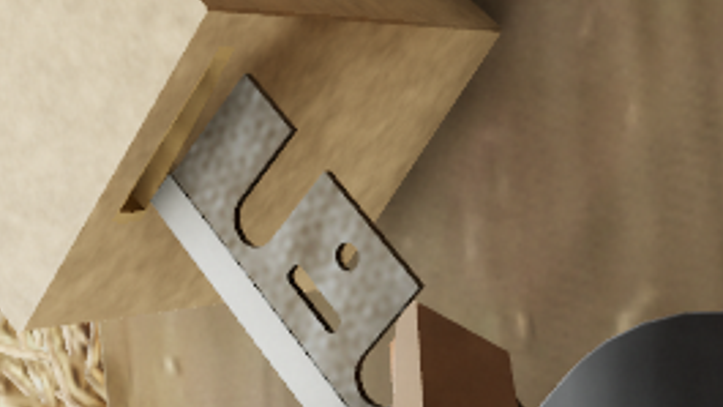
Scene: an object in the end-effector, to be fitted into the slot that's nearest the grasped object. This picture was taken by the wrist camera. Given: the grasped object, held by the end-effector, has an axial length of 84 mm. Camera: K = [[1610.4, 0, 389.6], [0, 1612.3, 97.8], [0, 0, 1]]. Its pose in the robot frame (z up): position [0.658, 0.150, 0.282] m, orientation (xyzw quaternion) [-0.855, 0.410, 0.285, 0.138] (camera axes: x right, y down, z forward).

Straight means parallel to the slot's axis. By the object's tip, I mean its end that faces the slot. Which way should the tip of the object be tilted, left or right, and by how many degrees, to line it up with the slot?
Left, 3 degrees
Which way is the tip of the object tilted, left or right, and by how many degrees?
Right, 3 degrees
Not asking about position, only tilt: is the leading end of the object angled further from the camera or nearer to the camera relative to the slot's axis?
Nearer
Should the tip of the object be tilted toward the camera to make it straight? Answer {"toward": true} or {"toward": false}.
{"toward": false}
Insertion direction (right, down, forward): [-0.62, -0.63, 0.47]
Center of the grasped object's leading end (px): (200, 138)
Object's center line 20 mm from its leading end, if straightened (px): (287, 236)
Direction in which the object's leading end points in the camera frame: [-0.60, -0.69, 0.41]
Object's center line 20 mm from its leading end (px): (284, 245)
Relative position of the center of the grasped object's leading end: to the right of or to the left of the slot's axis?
Right
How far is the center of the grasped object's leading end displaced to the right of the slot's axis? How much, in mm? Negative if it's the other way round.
+2.4
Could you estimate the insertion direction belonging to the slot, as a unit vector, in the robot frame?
[0.00, 1.00, 0.00]
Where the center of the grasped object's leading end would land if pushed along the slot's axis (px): (195, 133)
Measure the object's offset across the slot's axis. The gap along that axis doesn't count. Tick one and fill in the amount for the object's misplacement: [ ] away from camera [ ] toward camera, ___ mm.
Away from camera, 2.5 mm
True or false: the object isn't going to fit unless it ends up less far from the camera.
True
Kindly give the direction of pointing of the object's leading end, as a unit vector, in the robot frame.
[0.09, 1.00, 0.03]
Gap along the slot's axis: 1.2 mm
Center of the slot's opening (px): (175, 137)
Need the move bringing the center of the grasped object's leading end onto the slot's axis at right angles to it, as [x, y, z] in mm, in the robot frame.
[-0.7, 0.0, 3.4]
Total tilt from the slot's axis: 5°
